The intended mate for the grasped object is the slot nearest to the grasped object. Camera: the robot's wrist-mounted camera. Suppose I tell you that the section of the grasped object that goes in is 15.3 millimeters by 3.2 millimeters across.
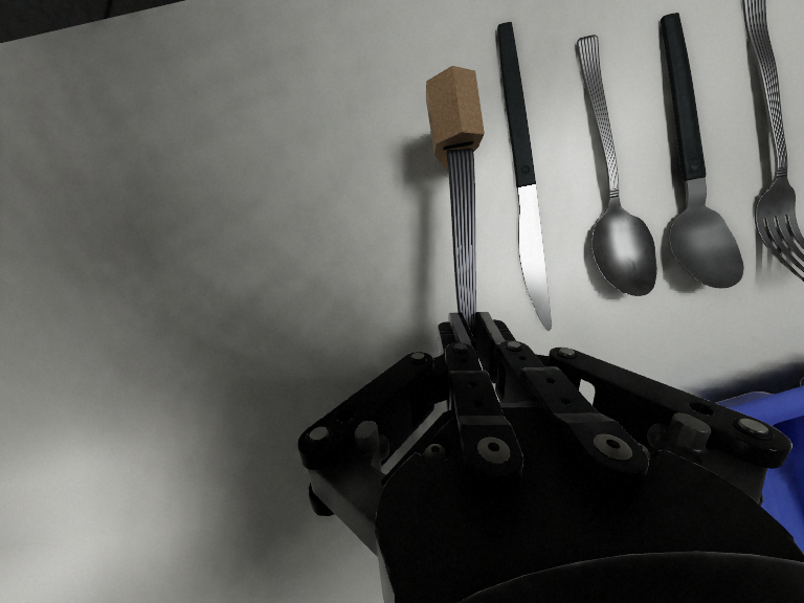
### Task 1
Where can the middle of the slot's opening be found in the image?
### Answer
[458, 145]

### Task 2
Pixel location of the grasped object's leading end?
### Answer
[459, 149]

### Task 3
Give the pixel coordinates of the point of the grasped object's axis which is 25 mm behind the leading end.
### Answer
[461, 191]

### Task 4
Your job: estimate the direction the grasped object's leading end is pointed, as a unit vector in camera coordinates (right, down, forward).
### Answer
[-0.03, -1.00, 0.06]

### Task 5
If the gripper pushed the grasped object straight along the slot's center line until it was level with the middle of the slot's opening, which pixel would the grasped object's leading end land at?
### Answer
[459, 145]

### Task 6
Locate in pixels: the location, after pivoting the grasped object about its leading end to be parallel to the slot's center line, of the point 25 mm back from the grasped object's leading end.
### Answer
[466, 192]

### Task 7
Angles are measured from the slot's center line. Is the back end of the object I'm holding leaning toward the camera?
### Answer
Yes.

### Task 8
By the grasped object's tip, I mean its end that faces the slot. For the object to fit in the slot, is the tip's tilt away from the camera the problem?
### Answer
Yes

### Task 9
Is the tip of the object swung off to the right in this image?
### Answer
Yes.

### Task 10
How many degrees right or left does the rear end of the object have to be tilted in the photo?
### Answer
6° right.
